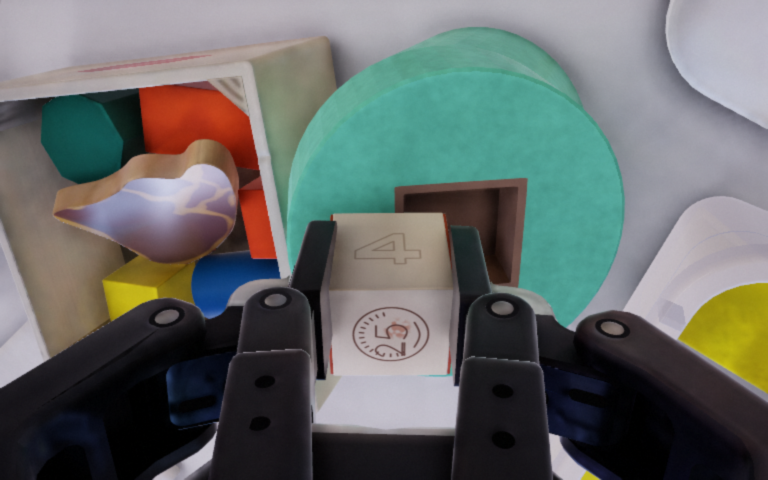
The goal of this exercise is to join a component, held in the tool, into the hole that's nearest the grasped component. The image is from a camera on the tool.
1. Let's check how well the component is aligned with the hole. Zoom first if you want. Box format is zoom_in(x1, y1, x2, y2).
zoom_in(160, 40, 600, 480)
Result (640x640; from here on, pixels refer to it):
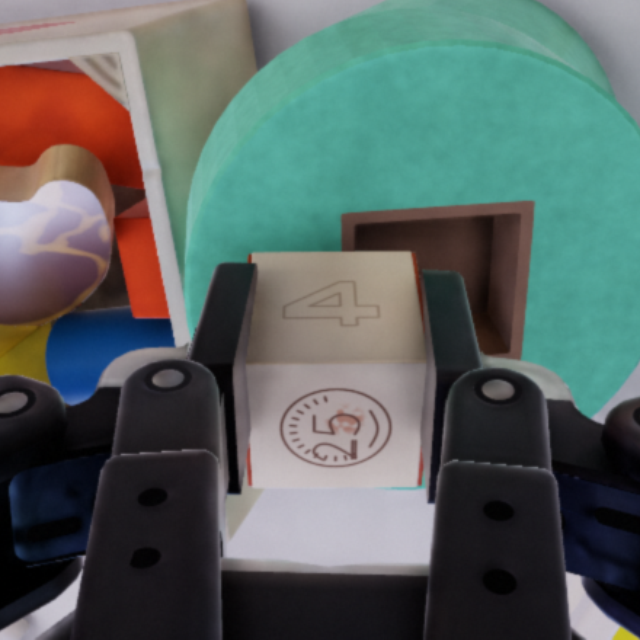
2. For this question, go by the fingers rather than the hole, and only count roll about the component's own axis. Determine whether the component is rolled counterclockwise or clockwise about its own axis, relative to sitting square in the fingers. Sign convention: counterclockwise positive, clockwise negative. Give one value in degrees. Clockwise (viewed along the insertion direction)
0.5
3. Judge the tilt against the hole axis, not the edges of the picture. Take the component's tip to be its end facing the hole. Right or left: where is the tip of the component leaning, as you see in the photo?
right
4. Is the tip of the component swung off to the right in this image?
Yes.
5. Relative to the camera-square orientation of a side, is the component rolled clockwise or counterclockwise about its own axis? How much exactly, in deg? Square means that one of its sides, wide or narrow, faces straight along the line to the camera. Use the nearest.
Clockwise, 0.4°
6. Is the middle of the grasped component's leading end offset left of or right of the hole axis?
Left
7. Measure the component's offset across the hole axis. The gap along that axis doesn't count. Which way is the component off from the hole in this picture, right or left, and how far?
Left, 20 mm
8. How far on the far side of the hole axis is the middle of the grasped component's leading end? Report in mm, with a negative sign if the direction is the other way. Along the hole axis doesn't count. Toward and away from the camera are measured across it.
-8
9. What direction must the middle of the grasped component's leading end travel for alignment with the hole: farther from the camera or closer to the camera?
Farther
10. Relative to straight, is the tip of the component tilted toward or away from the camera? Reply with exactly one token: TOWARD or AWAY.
TOWARD
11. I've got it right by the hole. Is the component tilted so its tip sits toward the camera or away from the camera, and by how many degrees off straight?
Tip toward the camera, 7.9°
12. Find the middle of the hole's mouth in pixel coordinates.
(435, 291)
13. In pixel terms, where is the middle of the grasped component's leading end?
(331, 313)
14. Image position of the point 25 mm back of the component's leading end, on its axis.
(332, 408)
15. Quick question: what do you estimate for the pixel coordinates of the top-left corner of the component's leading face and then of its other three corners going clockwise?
(247, 250), (415, 249), (407, 371), (255, 372)
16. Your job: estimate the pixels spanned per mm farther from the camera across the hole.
4.5
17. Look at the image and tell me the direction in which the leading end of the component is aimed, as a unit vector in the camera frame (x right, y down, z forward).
[0.00, -0.60, 0.80]
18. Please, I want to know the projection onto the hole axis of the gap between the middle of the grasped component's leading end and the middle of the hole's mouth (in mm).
9 mm
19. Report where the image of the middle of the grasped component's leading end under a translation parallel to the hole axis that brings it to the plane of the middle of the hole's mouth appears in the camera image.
(325, 292)
